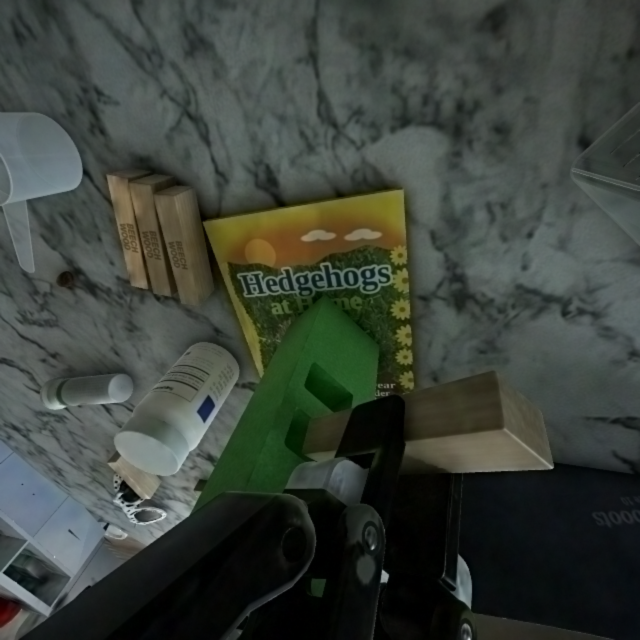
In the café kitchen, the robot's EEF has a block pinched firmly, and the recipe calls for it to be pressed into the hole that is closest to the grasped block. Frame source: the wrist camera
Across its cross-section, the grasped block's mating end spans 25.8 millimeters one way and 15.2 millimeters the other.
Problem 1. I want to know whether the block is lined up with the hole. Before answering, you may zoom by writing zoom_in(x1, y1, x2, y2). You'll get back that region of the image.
zoom_in(200, 220, 560, 580)
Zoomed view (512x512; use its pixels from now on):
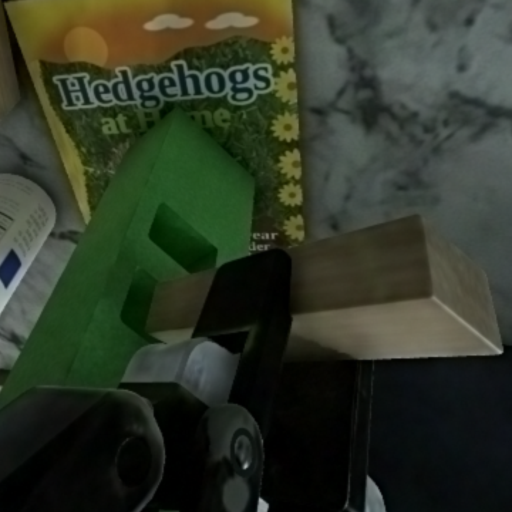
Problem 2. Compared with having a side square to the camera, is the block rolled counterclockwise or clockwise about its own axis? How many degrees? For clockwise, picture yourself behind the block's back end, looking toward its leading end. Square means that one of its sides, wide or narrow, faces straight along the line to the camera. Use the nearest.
clockwise, 28°
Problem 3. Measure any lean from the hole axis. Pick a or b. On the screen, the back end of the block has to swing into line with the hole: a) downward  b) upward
b
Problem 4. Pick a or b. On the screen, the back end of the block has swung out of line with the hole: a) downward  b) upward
a
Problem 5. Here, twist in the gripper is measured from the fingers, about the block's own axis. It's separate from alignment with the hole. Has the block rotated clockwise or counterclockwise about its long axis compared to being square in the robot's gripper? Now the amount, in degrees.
counterclockwise, 12°
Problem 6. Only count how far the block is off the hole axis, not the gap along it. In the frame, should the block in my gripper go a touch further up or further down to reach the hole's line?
up
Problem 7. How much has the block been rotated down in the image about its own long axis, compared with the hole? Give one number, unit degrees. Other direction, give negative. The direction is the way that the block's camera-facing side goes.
11
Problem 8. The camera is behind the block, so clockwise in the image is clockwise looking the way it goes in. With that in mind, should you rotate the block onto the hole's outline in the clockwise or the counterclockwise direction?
Rotate it in the clockwise direction.
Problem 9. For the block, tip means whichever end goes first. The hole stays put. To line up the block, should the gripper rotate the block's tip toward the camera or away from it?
Rotate the tip 9° toward the camera.
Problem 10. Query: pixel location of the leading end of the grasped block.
(182, 324)
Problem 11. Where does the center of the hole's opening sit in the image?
(166, 320)
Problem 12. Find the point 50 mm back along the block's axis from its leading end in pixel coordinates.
(330, 299)
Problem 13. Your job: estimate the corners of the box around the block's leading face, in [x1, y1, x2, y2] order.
[142, 282, 216, 366]
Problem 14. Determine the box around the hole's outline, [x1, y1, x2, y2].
[117, 264, 206, 380]
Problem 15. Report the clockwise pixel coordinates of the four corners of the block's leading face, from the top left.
(155, 282), (216, 316), (208, 366), (142, 333)
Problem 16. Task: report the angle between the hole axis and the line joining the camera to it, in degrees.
47°
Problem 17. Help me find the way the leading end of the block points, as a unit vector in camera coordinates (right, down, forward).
[-0.63, 0.38, 0.68]
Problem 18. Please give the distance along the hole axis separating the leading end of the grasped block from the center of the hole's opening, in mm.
6.0 mm
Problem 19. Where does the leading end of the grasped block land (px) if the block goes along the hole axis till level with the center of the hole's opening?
(168, 331)
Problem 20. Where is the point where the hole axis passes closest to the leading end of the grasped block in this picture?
(179, 313)
